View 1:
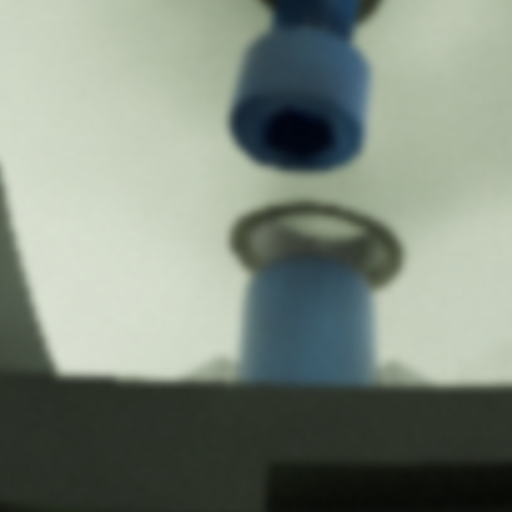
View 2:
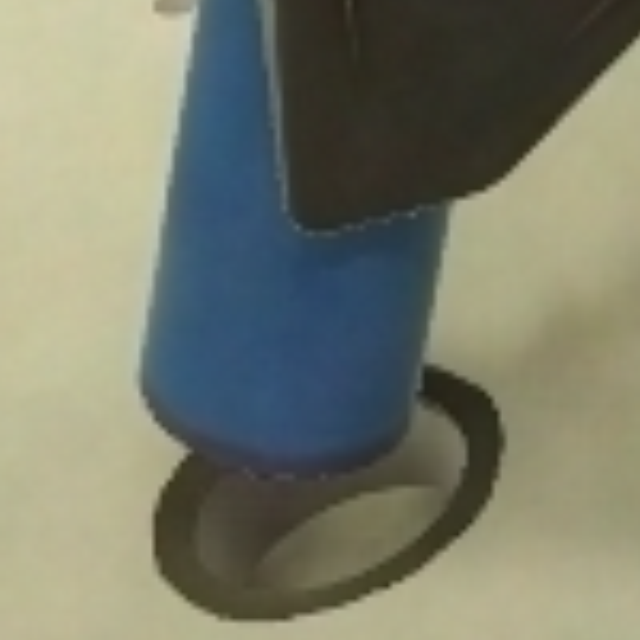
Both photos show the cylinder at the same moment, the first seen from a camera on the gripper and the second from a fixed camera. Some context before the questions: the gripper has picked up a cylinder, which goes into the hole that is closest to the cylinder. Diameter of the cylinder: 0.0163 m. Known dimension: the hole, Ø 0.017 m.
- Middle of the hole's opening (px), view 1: (318, 252)
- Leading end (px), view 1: (308, 304)
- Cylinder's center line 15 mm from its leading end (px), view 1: (307, 374)
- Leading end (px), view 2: (275, 396)
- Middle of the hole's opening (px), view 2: (327, 490)
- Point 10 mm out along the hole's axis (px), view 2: (270, 365)
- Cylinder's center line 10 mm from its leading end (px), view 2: (298, 261)
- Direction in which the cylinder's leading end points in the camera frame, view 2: [-0.15, 0.78, 0.61]
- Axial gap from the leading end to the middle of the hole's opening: 7.6 mm
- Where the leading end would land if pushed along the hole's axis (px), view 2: (318, 491)
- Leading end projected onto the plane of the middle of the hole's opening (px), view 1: (316, 254)

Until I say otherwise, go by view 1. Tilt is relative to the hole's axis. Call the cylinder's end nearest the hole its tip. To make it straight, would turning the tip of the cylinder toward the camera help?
Yes

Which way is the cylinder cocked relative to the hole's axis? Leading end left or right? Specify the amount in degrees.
Left, 4°

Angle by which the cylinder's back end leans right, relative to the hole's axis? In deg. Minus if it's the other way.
4

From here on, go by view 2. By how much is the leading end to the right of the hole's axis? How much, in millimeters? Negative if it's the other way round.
-0.5
